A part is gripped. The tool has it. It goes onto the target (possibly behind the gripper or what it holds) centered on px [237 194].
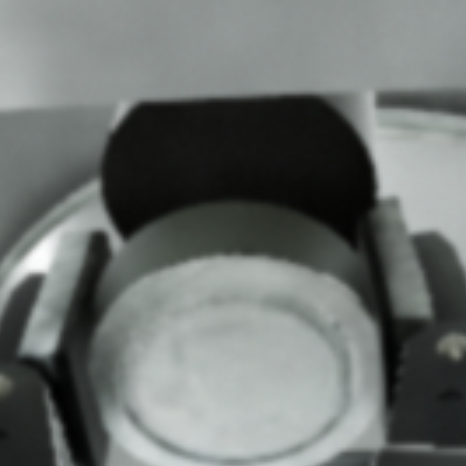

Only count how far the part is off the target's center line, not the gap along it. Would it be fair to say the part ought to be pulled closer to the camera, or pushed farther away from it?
pulled
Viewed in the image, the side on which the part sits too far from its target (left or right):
Right
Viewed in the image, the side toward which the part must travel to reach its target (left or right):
Left
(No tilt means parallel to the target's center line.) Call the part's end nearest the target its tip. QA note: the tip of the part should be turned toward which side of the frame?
Right
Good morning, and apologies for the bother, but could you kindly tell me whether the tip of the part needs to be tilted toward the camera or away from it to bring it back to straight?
Toward
